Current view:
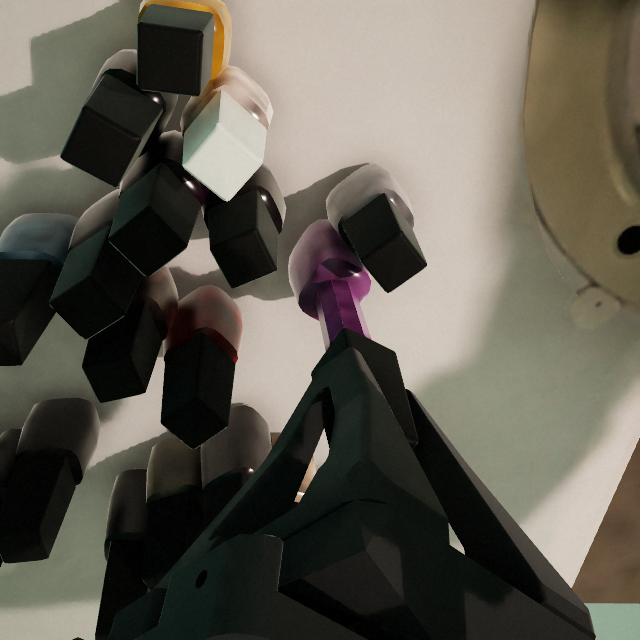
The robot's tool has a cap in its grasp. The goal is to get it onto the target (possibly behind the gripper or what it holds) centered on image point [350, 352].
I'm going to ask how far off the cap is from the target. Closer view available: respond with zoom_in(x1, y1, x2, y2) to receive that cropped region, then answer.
zoom_in(260, 280, 410, 430)
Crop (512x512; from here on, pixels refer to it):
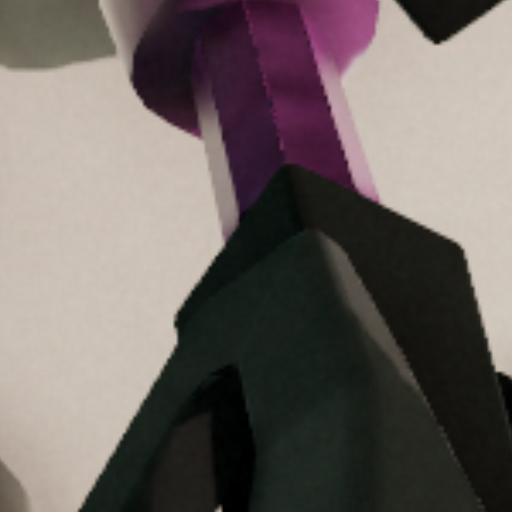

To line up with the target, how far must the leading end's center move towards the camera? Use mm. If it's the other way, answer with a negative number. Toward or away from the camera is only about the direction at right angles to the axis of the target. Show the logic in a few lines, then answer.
Leading end at (318, 286), target at (308, 247)
Gap along the axis ≈ 8.7 mm
Pushed straight on, it lands at (304, 233)
Its miss has a component of 13.6 px closer to the camera
Scale that way ≈ 9.04 px/mm
Offset = 13.6 / 9.04 = 1.5 mm
Answer: -1.5
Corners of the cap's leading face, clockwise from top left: (285, 157), (470, 248), (349, 406), (167, 324)
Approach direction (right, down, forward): [-0.10, -0.50, 0.86]
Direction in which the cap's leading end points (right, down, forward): [-0.10, -0.50, 0.86]
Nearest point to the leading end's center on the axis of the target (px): (322, 300)
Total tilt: 0°
